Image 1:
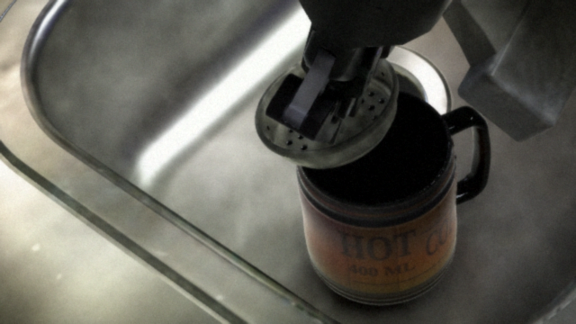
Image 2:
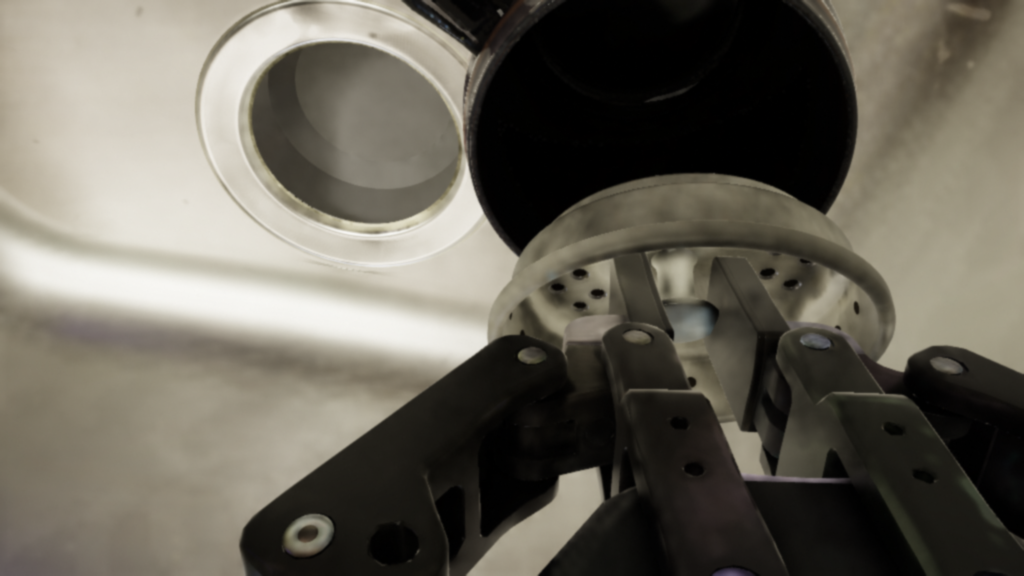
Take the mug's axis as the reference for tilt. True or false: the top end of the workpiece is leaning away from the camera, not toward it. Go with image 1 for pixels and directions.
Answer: True

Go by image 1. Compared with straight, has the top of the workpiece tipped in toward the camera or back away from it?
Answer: It has tipped 9 degrees back away from the camera.

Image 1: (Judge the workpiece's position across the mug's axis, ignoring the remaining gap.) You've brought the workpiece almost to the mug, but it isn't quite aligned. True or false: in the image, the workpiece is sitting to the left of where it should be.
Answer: True

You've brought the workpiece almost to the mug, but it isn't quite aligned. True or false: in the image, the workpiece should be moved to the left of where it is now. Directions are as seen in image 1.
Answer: False

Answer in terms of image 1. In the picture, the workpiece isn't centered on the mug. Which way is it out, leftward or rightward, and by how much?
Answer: Leftward, 19.2 mm

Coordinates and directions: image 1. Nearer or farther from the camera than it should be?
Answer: farther

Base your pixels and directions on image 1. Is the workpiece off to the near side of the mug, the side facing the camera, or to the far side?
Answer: far

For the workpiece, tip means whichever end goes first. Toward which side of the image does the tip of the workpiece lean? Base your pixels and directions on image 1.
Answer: Right

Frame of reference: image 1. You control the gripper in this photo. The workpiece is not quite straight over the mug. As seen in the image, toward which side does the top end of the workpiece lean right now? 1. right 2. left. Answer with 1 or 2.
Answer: 2
